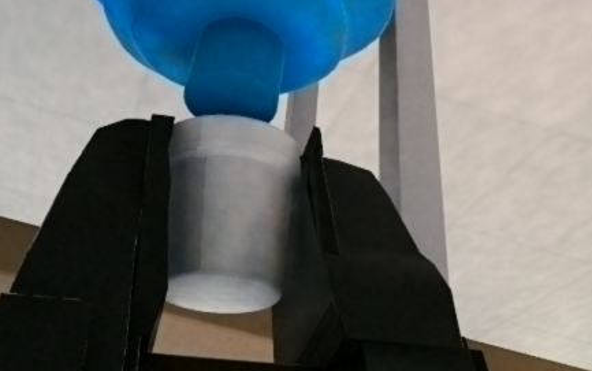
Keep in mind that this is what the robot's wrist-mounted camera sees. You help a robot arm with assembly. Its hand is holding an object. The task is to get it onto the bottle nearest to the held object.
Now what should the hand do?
Swing the object's rear end 6 degrees left and 6 degrees toward the camera, pivoting on its leading end. Shift the object 8.5 mm toward the camera. Then slide it straight on.

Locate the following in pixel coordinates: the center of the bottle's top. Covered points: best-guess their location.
(229, 104)

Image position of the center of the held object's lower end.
(227, 153)

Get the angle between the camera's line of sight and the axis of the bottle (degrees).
50

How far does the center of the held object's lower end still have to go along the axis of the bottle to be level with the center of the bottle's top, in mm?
3.5 mm

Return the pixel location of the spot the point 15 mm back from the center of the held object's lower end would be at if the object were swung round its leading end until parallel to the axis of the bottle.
(212, 232)

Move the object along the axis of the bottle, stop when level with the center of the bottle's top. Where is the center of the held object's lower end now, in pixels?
(230, 136)

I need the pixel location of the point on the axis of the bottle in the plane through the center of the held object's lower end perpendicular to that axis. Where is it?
(226, 121)
